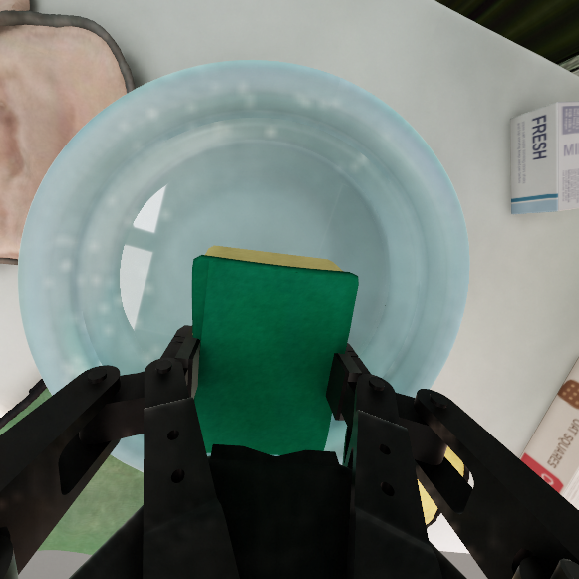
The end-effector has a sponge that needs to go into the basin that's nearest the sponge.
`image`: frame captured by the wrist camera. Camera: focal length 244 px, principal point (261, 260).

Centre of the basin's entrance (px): (261, 300)
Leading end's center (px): (262, 334)
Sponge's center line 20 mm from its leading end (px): (263, 357)
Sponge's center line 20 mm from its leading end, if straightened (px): (267, 355)
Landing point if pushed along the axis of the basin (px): (258, 315)
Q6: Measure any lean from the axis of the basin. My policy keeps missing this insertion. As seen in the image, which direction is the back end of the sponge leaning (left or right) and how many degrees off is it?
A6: Left, 7 degrees
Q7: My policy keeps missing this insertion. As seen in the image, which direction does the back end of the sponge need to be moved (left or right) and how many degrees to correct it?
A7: Right, 7 degrees
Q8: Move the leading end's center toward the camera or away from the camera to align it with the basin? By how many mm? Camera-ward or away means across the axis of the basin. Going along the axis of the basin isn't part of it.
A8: 9.7 mm toward
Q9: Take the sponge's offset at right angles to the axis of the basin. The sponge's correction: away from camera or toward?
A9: Toward the camera.
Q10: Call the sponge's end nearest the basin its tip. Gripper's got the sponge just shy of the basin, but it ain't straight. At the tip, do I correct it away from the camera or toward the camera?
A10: Away
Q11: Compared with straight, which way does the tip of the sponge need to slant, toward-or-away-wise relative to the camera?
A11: Away from the camera
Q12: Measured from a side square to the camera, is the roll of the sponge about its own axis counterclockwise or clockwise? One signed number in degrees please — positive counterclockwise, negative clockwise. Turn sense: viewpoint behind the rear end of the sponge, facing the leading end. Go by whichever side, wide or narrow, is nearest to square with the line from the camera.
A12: -7
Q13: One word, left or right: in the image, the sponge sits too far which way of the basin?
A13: left
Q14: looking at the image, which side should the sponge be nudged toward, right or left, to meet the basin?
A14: right
